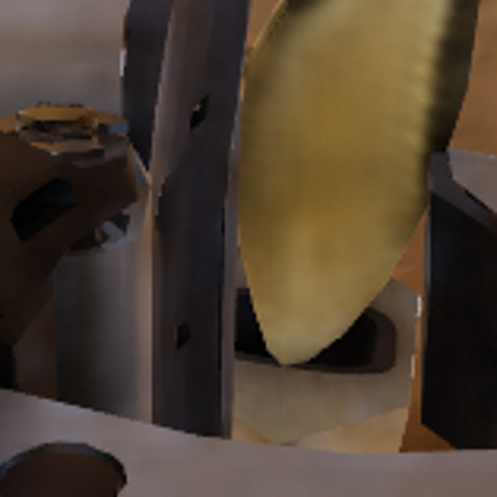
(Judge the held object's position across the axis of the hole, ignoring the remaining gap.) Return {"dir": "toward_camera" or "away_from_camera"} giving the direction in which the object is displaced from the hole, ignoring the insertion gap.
{"dir": "toward_camera"}
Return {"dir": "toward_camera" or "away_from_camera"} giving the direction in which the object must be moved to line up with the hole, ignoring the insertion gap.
{"dir": "away_from_camera"}
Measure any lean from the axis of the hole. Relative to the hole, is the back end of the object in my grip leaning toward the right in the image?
Yes
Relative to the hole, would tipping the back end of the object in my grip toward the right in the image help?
No
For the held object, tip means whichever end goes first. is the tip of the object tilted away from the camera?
no
